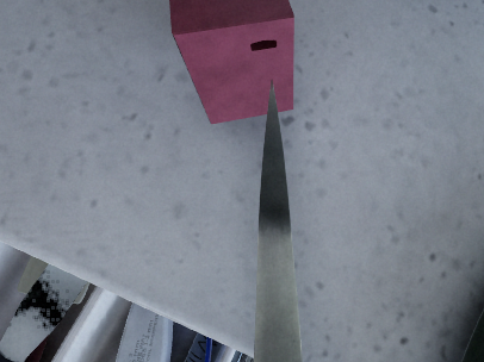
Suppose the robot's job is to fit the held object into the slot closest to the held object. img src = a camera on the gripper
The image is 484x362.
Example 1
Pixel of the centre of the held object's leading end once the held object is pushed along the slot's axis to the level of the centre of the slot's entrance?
x=267, y=61
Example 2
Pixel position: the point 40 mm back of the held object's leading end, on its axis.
x=275, y=287
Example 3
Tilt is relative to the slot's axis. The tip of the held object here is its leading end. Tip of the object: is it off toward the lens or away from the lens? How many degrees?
Toward the lens, 7°
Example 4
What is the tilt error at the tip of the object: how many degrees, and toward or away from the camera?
7° toward the camera
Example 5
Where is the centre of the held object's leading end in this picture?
x=271, y=79
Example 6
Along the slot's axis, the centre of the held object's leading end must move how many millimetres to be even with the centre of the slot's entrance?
5.3 mm
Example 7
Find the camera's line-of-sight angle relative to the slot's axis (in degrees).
38°
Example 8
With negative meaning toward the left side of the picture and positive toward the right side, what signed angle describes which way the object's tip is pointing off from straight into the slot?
+12°
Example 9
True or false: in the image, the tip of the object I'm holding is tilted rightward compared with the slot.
True
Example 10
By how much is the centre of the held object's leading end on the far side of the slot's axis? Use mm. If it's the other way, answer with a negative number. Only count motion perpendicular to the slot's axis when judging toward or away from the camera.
4.0
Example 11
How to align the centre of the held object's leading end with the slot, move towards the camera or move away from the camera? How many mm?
Towards, 4.0 mm
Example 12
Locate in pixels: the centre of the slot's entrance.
x=263, y=44
